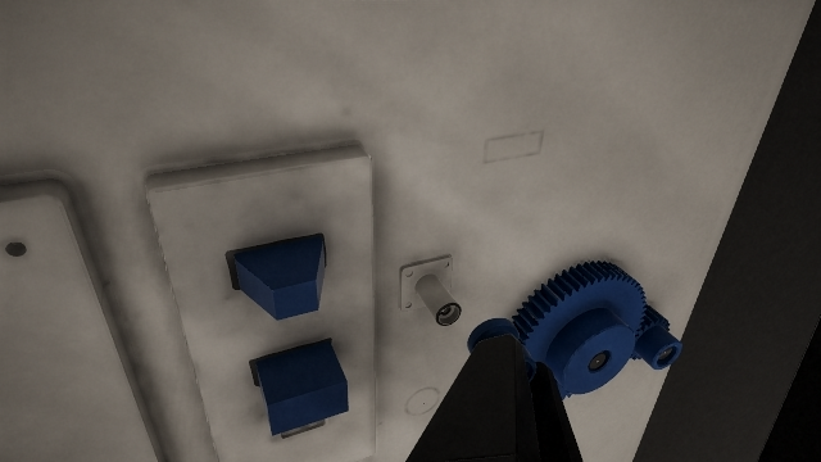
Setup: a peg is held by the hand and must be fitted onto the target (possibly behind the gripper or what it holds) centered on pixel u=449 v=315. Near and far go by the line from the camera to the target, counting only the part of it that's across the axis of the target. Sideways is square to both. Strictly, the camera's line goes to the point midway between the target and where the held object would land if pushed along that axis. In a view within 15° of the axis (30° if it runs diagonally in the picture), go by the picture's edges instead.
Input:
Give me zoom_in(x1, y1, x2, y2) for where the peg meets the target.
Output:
zoom_in(400, 250, 530, 380)
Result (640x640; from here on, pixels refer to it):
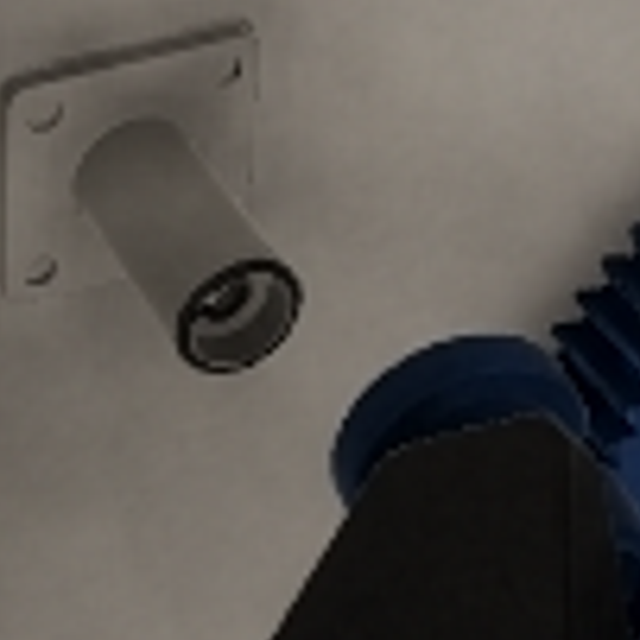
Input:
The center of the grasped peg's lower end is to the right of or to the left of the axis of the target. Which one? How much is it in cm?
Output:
Right, 0.56 cm
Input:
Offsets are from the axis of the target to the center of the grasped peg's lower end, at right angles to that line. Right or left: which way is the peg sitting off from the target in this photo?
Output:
right
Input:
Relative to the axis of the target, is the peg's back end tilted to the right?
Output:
No
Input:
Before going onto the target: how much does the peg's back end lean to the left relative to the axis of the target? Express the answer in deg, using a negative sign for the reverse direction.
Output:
+7
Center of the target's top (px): [242, 321]
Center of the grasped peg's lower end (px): [447, 426]
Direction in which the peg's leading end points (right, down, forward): [-0.27, -0.52, 0.81]
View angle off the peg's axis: 50°
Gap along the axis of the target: 1.37 cm
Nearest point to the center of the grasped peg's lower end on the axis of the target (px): [355, 473]
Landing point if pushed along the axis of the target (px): [329, 278]
